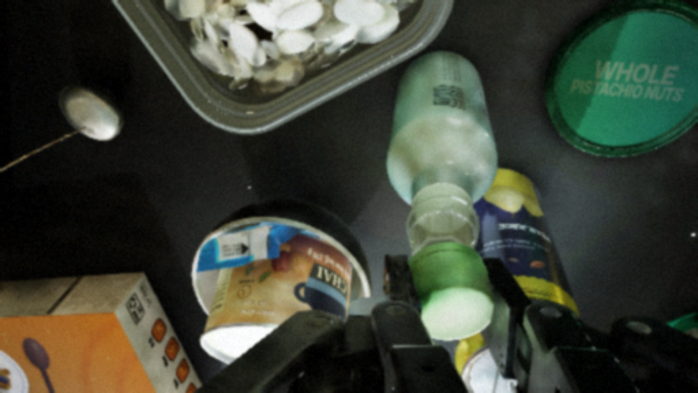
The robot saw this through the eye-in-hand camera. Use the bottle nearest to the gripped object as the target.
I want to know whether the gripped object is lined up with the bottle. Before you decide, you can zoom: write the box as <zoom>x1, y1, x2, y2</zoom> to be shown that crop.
<zoom>380, 200, 520, 340</zoom>
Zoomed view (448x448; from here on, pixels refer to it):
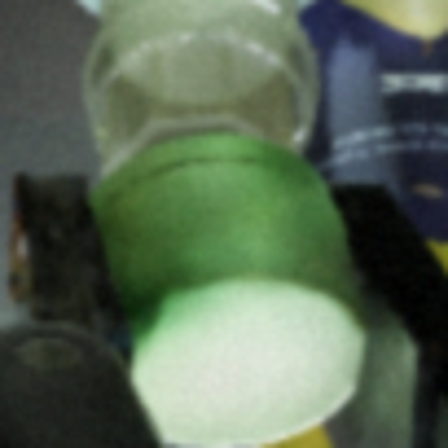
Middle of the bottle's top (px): [201, 193]
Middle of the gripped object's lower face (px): [204, 226]
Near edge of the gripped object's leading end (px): [204, 132]
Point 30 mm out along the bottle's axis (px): [206, 412]
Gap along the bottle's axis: 5 mm
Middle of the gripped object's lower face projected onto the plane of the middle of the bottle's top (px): [204, 193]
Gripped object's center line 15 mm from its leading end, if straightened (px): [207, 333]
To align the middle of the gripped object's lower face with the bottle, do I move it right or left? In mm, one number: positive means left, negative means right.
0
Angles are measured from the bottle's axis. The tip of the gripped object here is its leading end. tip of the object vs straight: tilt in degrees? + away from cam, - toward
-6°
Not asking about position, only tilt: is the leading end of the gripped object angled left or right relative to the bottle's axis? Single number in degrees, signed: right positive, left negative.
-8
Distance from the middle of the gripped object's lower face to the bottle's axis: 0 mm
